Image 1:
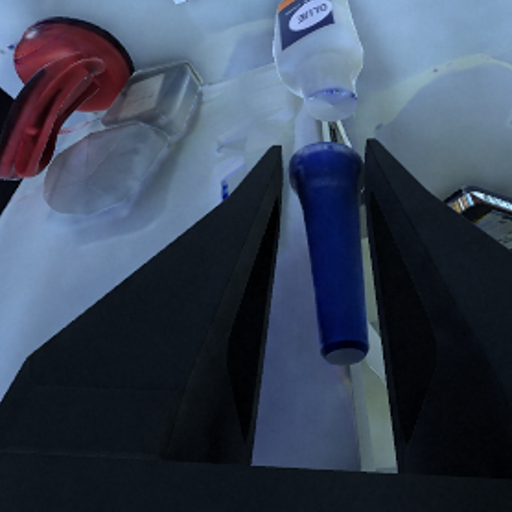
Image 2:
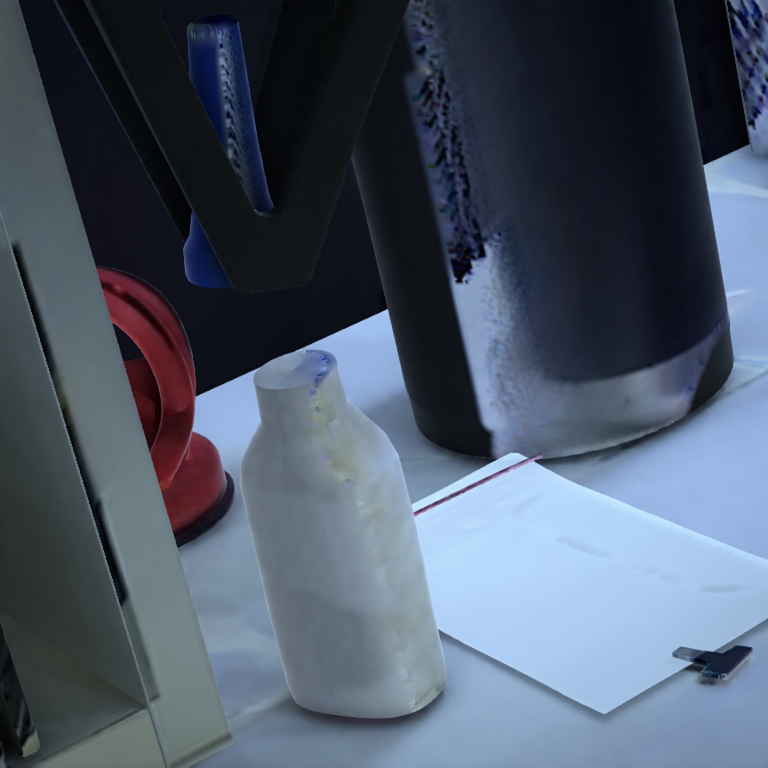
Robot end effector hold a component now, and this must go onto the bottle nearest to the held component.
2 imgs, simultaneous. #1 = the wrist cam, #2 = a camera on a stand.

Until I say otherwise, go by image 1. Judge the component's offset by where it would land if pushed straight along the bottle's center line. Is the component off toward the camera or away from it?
away
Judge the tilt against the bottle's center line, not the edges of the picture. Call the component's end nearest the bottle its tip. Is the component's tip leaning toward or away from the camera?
It's leaning away from the camera.
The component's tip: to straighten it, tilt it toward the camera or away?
Toward, by 6°.
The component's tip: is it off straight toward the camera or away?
Away, by 6°.
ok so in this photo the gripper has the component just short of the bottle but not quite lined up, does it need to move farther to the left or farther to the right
farther to the right
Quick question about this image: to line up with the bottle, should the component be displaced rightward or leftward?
It should be displaced rightward.
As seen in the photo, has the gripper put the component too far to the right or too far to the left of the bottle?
It has put it too far to the left.
